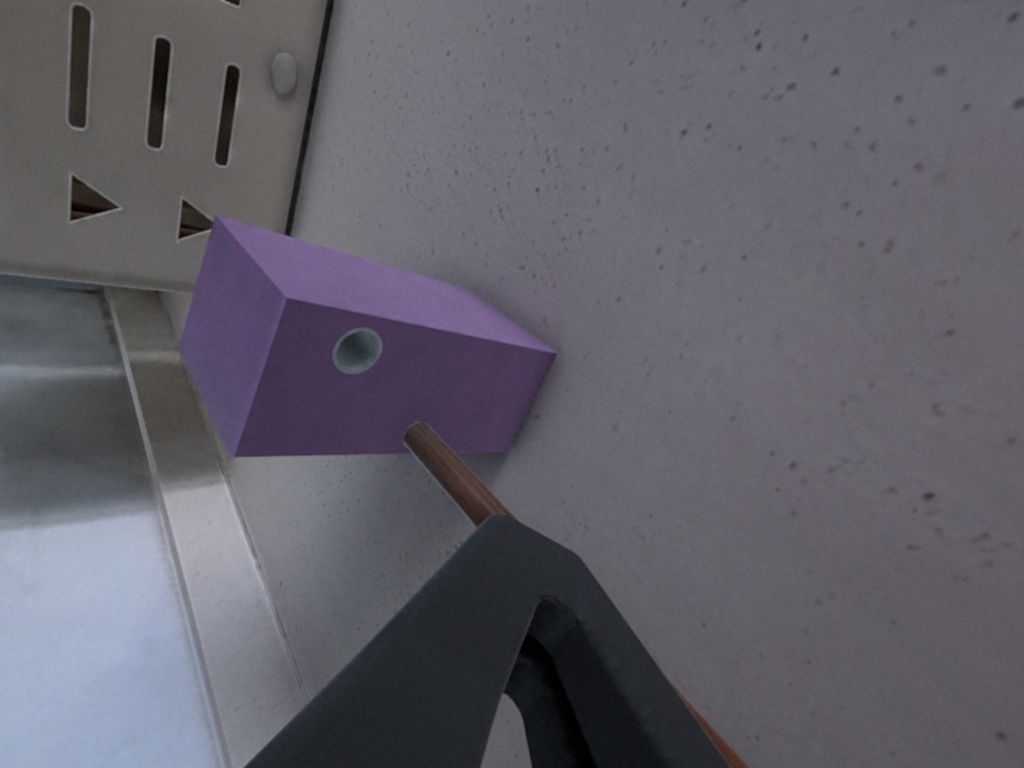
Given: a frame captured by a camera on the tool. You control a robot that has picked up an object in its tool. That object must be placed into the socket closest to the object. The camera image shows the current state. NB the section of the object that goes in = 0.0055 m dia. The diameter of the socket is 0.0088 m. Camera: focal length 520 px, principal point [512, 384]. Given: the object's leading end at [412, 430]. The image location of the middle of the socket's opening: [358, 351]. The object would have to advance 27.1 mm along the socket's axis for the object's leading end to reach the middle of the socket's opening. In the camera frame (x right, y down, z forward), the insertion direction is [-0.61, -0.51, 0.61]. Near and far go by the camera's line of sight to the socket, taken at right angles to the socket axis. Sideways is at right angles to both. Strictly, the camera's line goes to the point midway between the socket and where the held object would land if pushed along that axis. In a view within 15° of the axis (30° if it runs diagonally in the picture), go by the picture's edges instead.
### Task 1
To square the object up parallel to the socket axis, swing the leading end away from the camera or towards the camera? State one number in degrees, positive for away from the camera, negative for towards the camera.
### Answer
14
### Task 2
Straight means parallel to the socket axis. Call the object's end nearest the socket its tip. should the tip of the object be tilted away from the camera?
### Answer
yes
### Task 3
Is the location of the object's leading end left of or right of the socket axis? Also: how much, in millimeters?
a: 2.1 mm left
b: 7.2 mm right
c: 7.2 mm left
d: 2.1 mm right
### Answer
a
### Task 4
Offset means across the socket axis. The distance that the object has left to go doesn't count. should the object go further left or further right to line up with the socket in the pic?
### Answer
further right
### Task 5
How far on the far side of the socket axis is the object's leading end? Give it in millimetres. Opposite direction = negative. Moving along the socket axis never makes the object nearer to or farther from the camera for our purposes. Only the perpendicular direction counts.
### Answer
-2.3
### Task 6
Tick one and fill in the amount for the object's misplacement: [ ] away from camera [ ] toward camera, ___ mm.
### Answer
Toward camera, 2.3 mm
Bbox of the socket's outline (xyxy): [336, 331, 378, 370]
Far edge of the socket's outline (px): [369, 364]
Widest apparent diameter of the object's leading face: 31 px
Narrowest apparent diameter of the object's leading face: 14 px
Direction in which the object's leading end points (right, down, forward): [-0.67, -0.63, 0.40]
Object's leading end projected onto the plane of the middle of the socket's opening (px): [343, 351]
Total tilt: 14°
